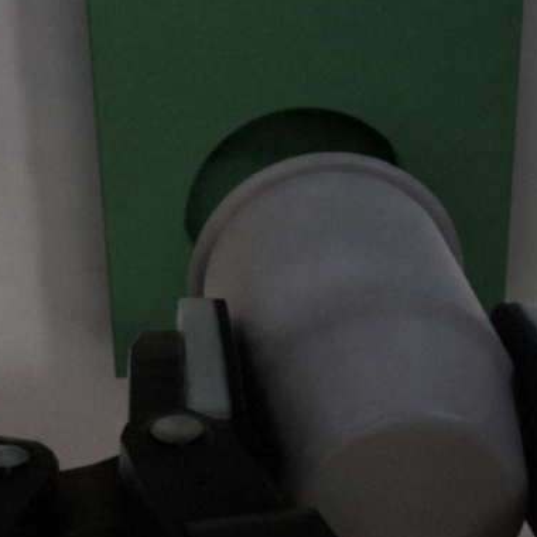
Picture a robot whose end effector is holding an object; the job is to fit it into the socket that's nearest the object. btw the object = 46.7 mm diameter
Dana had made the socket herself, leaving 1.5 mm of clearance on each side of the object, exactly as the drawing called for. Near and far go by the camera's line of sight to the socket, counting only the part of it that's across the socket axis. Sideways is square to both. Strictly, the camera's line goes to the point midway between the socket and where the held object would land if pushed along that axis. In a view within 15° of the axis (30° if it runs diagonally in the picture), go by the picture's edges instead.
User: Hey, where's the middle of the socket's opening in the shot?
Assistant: (300, 221)
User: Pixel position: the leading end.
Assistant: (323, 279)
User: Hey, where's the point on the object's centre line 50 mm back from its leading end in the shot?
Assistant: (375, 425)
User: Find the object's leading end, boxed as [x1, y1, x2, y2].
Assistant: [189, 149, 458, 397]
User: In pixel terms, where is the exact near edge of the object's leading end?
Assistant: (274, 161)
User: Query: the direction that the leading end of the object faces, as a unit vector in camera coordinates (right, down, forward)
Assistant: [0.01, -0.39, 0.92]
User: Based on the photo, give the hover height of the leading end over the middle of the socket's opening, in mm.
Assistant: 49.2 mm
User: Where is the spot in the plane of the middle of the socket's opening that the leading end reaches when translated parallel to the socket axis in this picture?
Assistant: (287, 192)
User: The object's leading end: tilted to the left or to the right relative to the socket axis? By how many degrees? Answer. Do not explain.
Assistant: right, 1 degree
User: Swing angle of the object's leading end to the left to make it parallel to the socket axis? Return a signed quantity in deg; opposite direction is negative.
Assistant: 1
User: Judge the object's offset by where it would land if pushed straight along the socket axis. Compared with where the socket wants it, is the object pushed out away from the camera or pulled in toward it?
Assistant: Pulled in
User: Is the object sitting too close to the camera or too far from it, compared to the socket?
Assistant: Too close
